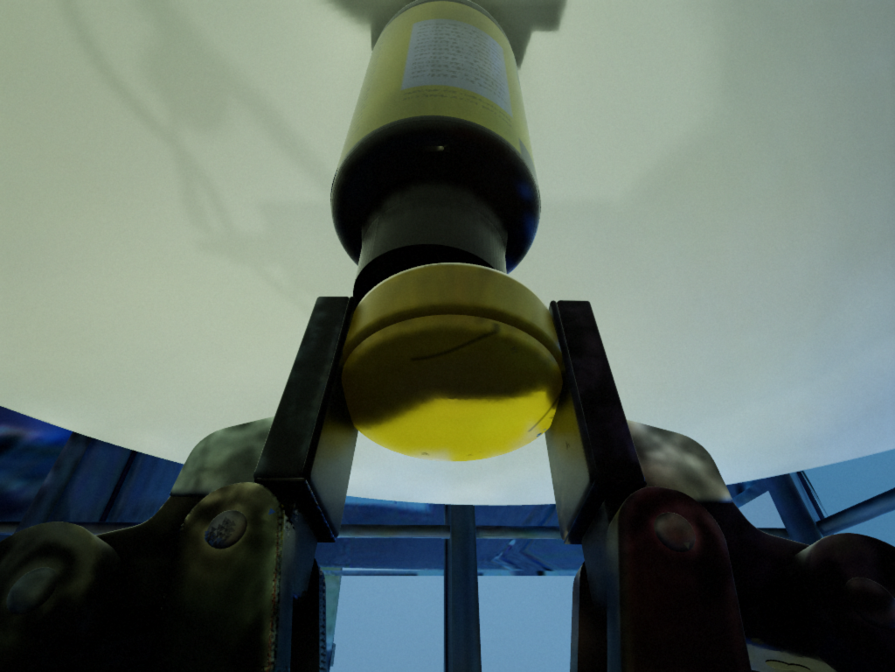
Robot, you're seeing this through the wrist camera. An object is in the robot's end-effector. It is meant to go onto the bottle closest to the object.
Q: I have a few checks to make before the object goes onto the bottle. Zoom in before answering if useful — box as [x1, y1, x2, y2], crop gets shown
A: [240, 160, 590, 510]
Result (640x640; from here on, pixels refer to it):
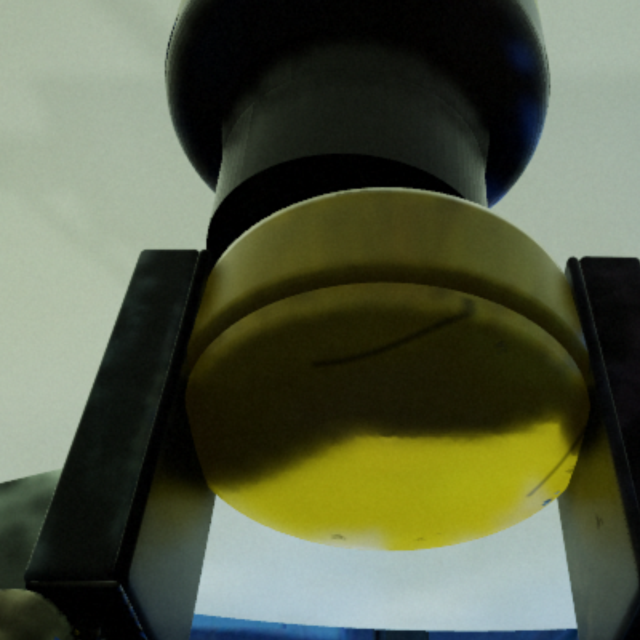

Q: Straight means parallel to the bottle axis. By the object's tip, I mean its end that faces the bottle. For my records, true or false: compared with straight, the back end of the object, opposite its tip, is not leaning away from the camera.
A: True

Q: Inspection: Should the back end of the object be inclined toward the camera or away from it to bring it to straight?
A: The back end should be inclined 7° away from the camera.

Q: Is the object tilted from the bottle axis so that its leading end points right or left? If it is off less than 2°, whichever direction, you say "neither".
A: neither

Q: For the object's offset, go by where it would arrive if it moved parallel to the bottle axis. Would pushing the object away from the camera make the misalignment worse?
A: Yes

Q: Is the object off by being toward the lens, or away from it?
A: Away from the lens, 2 mm.

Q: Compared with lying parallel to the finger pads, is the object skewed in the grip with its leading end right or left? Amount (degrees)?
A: 0°
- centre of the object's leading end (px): [387, 339]
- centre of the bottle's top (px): [349, 263]
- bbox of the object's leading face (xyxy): [199, 187, 575, 448]
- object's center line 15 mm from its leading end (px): [385, 454]
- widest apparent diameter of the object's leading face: 377 px
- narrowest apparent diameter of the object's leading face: 260 px
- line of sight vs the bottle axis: 48°
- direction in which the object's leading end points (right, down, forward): [0.02, -0.71, 0.70]
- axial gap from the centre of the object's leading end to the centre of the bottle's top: 9 mm
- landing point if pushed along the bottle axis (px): [387, 278]
